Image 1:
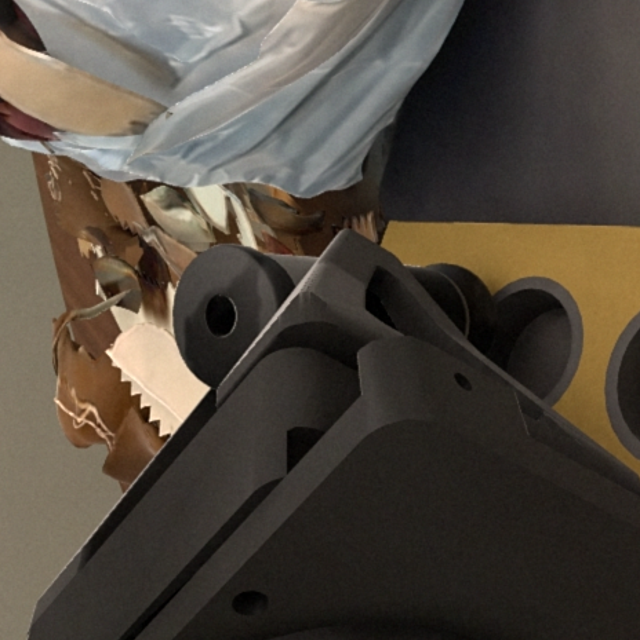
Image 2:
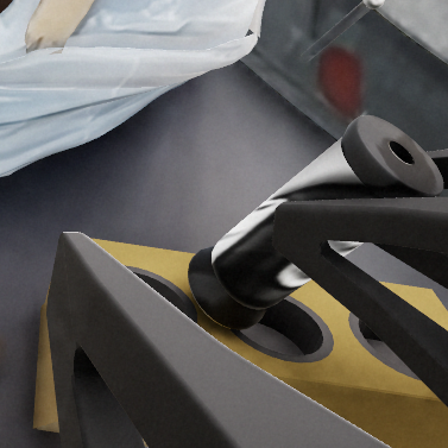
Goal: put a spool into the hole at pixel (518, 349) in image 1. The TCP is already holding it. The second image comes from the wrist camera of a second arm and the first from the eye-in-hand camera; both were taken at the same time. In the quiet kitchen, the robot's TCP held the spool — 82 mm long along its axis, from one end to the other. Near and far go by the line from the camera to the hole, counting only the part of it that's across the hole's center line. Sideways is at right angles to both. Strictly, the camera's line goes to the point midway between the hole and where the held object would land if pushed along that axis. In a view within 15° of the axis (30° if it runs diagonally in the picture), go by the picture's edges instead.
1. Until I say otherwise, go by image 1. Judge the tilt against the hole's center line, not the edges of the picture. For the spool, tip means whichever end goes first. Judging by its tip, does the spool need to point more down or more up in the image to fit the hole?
down
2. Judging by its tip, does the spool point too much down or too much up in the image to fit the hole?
up
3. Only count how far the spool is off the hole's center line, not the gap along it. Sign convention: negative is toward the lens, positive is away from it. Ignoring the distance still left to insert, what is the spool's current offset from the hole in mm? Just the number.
19
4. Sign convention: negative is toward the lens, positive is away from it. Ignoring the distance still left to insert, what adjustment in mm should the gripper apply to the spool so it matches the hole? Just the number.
-19
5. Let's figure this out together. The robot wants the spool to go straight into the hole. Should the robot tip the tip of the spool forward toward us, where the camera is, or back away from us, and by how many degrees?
Forward toward us, 20 degrees.
